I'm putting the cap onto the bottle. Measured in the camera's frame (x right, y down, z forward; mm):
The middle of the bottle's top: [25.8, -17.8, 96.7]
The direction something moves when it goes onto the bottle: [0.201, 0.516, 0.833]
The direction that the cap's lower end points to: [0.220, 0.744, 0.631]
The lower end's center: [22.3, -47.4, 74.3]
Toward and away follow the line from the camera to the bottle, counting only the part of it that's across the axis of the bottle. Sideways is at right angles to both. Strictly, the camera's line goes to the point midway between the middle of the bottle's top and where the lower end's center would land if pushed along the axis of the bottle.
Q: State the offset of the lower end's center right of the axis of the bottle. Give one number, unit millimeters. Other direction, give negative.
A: 1
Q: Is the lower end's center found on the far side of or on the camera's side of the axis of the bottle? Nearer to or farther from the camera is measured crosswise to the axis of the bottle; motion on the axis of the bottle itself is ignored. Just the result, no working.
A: Far side
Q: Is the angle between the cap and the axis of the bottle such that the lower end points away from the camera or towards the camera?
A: Towards
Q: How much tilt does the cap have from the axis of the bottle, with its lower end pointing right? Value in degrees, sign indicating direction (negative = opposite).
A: 5
